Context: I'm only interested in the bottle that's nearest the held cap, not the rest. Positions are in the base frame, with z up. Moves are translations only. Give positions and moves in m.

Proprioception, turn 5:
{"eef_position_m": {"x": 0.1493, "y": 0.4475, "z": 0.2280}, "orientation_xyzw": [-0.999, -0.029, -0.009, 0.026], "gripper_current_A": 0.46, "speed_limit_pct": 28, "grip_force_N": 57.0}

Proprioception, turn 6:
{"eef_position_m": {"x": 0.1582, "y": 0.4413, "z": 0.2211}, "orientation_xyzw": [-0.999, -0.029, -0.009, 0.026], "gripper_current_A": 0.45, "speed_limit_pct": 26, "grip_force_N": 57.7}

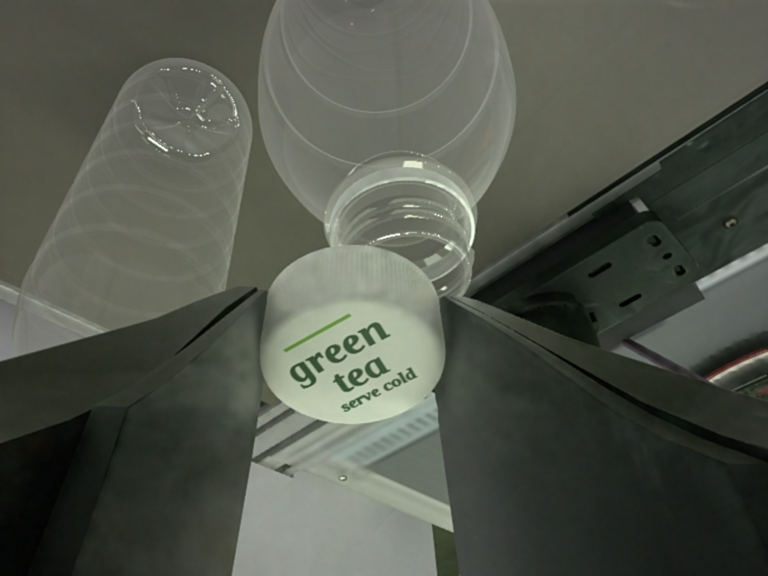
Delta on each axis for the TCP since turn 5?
{"x": 0.0089, "y": -0.0062, "z": -0.0069}
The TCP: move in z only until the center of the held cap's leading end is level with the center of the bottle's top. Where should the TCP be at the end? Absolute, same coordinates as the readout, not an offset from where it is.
{"x": 0.1582, "y": 0.4413, "z": 0.2102}
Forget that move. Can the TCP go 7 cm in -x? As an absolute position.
{"x": 0.0882, "y": 0.4413, "z": 0.2211}
